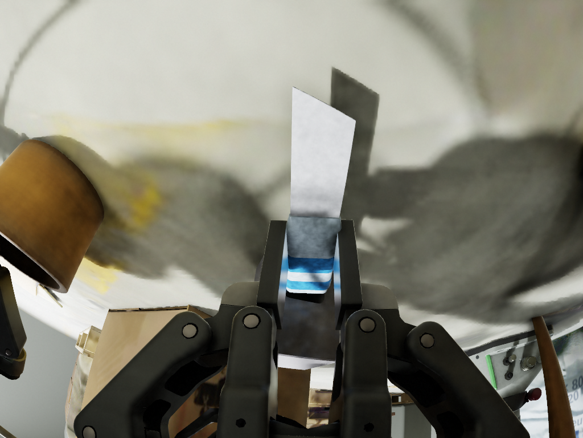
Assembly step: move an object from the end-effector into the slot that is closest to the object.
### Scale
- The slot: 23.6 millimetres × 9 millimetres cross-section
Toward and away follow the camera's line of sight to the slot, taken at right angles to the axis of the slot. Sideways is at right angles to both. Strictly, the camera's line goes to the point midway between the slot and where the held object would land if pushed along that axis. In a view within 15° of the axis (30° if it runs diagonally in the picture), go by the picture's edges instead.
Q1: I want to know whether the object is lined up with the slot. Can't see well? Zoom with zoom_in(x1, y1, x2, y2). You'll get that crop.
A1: zoom_in(270, 110, 480, 320)
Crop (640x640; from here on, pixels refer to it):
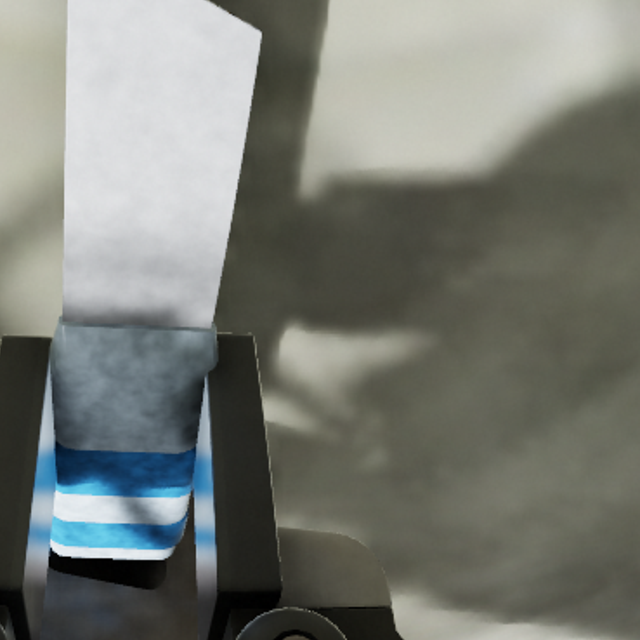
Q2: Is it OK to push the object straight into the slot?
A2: Not yet. Swing the object's rear end 19° toward the bottom of the picture and 8° to the far side, pivoting on its leading end. Then push it straight in.
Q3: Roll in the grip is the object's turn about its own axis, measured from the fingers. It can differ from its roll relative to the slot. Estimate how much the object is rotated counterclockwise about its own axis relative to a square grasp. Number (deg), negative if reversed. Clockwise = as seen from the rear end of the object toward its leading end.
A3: 1
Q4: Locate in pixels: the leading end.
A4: (112, 547)
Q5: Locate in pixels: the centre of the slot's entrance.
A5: (105, 557)
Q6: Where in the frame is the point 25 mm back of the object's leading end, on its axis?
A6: (122, 461)
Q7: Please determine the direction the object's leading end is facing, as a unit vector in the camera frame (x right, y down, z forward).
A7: [-0.01, 0.71, 0.71]
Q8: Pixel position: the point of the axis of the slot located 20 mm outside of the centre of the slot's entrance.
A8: (155, 512)
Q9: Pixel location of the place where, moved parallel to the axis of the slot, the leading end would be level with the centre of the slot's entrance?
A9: (103, 555)
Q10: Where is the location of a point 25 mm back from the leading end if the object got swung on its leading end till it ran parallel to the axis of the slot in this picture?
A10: (179, 486)
